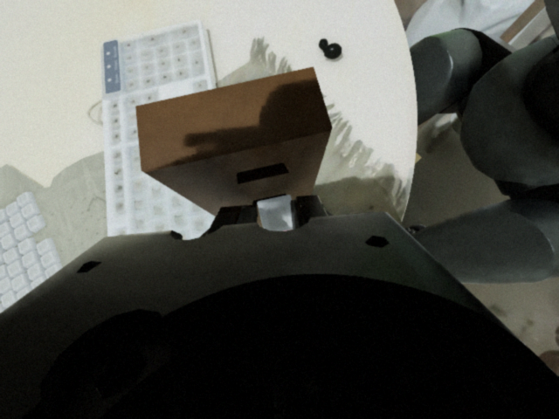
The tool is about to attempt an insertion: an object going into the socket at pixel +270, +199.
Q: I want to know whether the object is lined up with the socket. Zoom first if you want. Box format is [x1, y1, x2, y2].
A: [220, 150, 330, 260]
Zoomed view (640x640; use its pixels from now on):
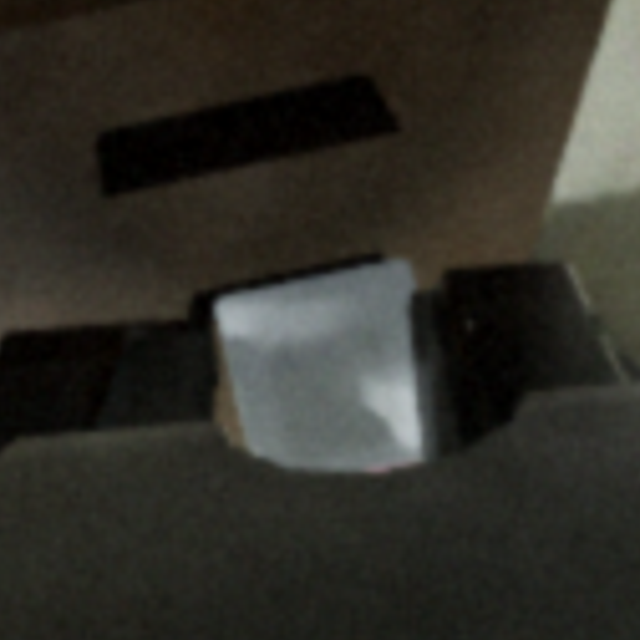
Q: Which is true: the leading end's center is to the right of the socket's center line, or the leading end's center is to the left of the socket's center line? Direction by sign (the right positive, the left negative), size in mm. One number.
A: 1.7
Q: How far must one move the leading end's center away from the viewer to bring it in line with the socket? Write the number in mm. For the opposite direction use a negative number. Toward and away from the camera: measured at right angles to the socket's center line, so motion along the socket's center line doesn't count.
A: 13.3
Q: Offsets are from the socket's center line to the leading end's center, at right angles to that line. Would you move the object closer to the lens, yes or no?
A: No
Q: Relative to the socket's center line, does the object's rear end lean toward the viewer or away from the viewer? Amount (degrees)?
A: away, 26 degrees
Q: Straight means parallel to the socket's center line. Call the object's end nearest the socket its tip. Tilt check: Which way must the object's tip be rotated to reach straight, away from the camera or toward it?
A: The tip must be rotated 26° away from the camera.
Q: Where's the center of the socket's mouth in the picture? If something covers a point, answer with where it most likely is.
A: (290, 288)
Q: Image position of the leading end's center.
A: (311, 284)
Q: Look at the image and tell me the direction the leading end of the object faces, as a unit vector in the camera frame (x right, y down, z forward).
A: [-0.21, -0.95, -0.21]
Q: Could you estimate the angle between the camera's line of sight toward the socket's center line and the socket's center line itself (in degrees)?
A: 74 degrees
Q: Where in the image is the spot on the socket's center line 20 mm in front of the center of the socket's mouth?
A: (339, 509)
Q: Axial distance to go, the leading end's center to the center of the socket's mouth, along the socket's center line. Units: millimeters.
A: 3.8 mm
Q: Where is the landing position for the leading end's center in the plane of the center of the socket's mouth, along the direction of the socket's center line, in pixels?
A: (300, 238)
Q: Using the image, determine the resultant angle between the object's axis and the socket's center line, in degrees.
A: 26 degrees
